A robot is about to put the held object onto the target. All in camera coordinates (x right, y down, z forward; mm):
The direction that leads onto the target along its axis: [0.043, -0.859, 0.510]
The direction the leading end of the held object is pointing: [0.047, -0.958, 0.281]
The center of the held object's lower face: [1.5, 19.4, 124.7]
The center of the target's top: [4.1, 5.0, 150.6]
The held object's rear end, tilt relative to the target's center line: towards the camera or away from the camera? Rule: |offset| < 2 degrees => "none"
away
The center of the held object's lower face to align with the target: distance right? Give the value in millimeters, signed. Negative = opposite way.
1.5
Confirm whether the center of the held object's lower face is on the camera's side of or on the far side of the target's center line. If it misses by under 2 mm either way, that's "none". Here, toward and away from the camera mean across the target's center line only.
camera's side
